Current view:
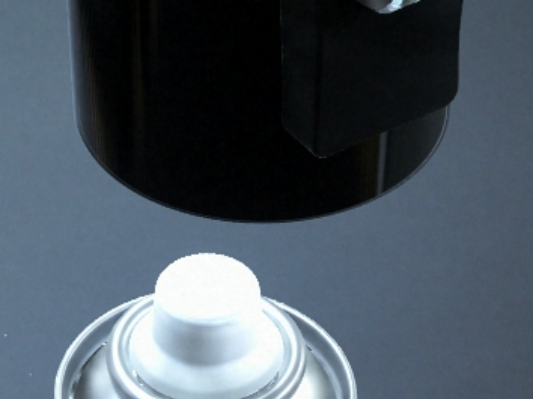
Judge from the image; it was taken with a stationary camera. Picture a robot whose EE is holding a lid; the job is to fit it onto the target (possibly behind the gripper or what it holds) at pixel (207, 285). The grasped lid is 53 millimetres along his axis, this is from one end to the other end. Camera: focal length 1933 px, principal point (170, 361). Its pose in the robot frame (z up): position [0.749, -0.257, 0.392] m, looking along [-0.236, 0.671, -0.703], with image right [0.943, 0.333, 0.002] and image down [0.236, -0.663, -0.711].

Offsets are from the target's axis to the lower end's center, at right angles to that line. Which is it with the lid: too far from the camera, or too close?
Too close to the camera, 5.3 mm.
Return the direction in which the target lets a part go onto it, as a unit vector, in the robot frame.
[0.00, 0.00, -1.00]
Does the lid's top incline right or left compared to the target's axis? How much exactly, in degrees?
left, 1 degree
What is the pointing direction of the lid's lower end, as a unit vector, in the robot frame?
[0.02, 0.03, -1.00]
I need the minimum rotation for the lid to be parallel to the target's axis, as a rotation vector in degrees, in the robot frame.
[-2, 1, 0]
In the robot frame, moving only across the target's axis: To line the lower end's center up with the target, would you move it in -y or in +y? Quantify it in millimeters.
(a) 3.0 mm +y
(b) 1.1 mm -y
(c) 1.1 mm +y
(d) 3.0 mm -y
a
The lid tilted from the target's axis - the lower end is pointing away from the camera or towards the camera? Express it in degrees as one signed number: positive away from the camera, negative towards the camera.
1
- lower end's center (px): (261, 99)
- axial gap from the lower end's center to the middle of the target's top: 40.5 mm
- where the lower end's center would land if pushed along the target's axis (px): (251, 309)
